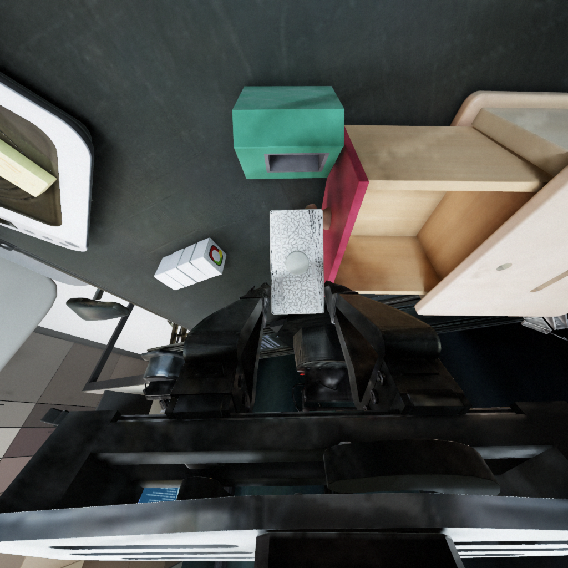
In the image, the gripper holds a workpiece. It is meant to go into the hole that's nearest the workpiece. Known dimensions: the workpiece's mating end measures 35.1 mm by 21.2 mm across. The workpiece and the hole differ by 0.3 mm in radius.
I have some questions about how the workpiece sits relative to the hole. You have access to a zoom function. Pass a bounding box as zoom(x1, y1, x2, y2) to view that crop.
zoom(180, 130, 410, 360)
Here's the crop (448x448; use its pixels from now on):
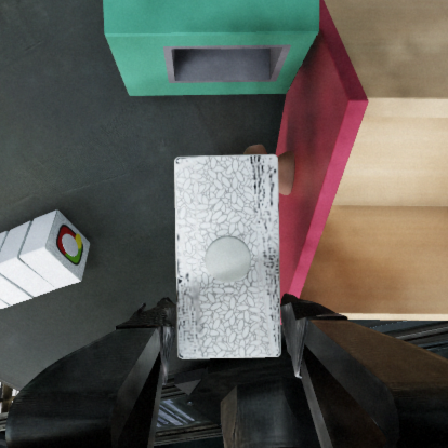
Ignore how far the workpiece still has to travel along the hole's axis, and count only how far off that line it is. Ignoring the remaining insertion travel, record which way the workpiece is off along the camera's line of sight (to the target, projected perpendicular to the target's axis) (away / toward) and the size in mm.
Away, 2.4 mm
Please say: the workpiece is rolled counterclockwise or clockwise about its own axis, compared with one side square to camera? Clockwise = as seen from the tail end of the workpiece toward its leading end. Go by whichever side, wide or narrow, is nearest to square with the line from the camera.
Clockwise
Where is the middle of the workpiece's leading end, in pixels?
[224, 162]
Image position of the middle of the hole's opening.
[224, 65]
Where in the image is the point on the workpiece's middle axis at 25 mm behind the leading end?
[225, 232]
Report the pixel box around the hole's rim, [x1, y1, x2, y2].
[171, 47, 282, 81]
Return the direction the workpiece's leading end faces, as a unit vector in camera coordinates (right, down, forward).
[-0.02, -1.00, -0.10]
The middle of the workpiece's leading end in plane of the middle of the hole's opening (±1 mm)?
No
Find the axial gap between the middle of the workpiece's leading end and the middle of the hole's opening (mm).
32.3
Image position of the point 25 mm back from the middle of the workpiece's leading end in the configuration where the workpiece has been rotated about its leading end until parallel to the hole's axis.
[225, 232]
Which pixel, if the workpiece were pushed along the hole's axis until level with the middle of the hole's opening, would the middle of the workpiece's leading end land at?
[223, 69]
